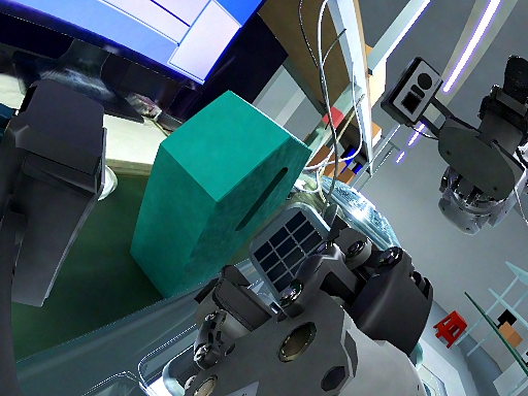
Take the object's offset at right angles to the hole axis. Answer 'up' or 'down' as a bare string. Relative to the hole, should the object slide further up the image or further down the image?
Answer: up
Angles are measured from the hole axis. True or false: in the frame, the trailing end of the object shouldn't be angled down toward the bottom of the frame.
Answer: True
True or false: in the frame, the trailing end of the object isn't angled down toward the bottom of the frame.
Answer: False
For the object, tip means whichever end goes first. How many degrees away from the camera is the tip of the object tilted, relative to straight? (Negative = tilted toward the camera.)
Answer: 12°
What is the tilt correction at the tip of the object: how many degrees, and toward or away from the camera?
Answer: 12° toward the camera
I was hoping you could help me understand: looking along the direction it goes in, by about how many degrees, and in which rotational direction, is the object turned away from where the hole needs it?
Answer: 3° clockwise
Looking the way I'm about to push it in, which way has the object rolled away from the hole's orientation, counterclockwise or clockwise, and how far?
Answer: Clockwise, 3°.
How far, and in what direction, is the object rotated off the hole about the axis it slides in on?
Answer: 3 degrees clockwise
